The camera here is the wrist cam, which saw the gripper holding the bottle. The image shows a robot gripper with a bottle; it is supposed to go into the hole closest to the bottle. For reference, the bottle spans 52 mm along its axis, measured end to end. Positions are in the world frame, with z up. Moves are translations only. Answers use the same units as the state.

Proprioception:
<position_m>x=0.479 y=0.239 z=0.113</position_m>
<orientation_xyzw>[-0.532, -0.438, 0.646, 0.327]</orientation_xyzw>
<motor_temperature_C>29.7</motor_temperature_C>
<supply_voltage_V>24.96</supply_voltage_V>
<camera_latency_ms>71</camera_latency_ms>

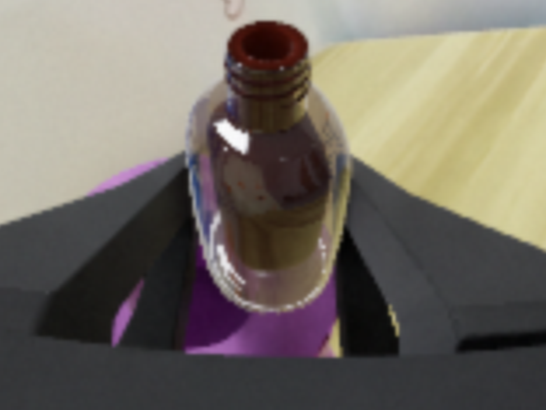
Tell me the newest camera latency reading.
71 ms
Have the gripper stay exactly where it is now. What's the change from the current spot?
x=0.000 y=0.000 z=0.000
